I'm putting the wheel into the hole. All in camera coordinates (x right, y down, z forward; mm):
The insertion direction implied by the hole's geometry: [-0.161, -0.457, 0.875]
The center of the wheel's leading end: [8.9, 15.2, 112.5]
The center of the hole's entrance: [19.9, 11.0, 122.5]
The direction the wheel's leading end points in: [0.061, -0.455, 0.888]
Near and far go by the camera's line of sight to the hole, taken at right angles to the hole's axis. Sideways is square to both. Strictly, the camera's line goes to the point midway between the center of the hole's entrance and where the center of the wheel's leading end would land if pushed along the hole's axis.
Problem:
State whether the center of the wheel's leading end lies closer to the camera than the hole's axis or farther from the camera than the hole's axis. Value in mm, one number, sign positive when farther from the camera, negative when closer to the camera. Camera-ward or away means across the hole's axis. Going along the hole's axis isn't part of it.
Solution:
-6
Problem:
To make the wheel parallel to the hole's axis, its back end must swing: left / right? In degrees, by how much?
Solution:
11.4° right
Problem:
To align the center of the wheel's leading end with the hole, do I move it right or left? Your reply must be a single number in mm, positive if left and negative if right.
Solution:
-11
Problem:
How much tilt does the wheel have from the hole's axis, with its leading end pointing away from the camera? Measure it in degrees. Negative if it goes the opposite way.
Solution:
5.8
